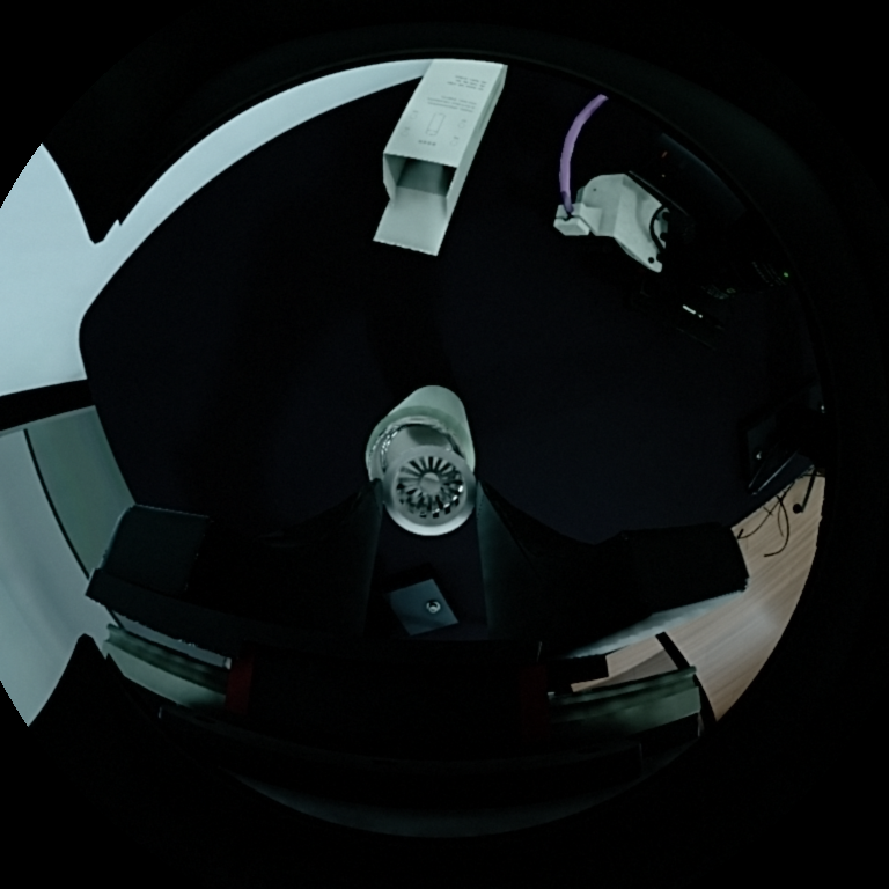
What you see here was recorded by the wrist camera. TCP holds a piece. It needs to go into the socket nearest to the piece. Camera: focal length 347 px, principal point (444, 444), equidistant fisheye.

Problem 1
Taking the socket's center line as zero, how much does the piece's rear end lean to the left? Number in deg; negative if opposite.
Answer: -1

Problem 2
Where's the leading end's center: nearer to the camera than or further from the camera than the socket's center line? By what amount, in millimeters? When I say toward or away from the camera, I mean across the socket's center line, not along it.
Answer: Further, 0.8 mm
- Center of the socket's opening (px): (416, 470)
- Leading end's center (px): (430, 480)
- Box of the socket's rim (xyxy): [370, 423, 463, 512]
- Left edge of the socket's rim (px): (370, 458)
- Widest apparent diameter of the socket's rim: 94 px
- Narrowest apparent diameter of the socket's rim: 88 px
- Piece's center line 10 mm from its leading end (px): (429, 487)
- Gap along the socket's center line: 6.8 mm
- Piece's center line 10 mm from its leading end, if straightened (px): (429, 487)
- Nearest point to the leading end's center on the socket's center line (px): (414, 474)
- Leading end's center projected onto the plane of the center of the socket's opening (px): (431, 475)
